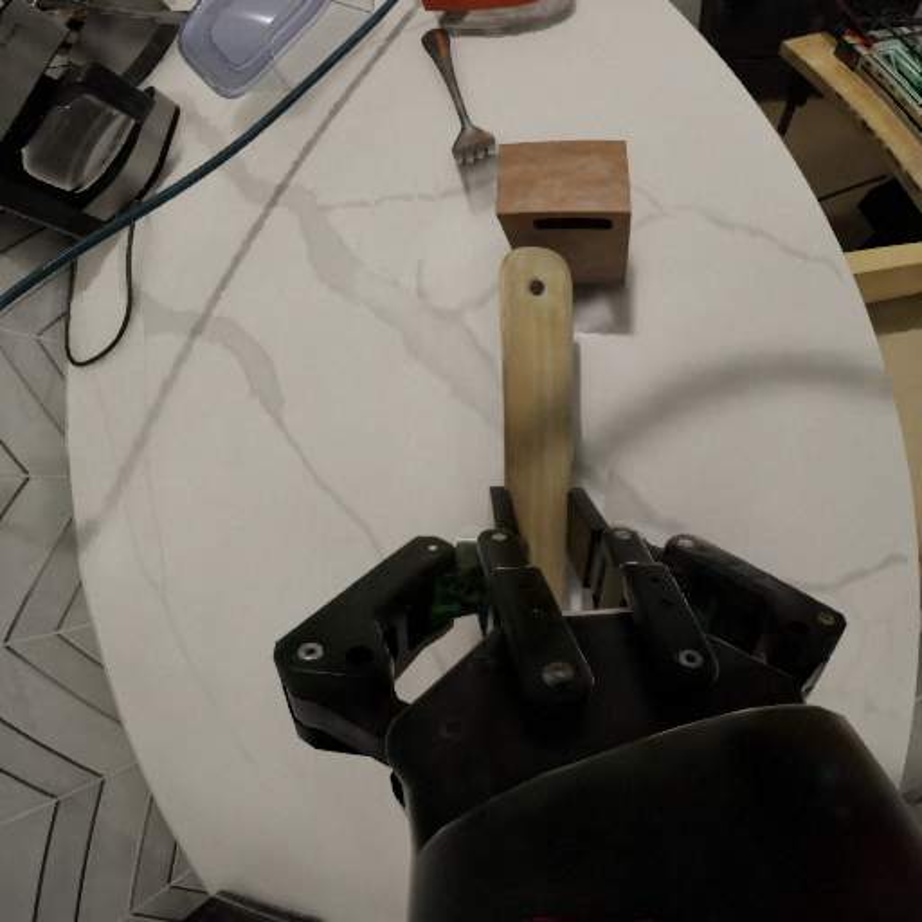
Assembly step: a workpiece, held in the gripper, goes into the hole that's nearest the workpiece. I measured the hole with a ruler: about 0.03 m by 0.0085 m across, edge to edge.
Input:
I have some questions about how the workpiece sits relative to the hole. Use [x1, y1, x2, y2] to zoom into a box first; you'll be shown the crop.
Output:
[380, 140, 710, 470]
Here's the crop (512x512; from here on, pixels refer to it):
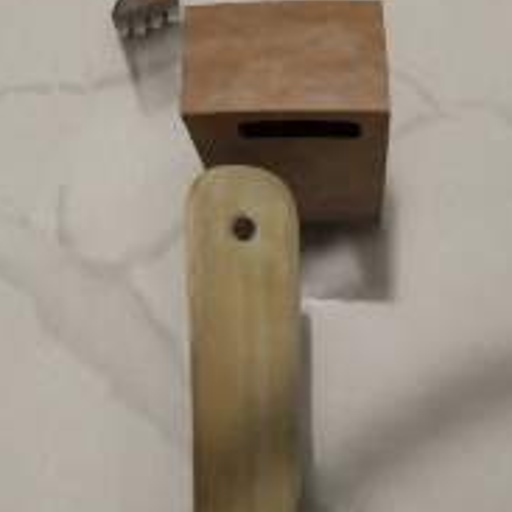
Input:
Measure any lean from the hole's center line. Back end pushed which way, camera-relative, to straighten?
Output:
Toward the camera.
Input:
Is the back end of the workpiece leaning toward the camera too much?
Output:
No
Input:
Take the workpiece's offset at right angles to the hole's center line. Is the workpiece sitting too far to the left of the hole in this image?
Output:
Yes
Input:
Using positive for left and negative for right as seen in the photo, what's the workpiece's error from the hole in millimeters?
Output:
+14.5 mm
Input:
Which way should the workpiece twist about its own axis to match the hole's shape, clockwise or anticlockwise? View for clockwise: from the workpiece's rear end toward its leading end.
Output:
anticlockwise
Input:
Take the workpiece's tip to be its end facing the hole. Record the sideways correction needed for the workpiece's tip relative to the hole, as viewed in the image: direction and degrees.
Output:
Right, 3.5°
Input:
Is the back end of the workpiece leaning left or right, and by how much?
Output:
Right, 3.5°
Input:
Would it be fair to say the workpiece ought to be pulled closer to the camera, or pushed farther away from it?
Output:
pulled
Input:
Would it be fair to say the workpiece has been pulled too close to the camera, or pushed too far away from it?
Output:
pushed
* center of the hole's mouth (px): [299, 129]
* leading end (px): [239, 167]
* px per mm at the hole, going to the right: 4.2
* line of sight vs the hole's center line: 59.3°
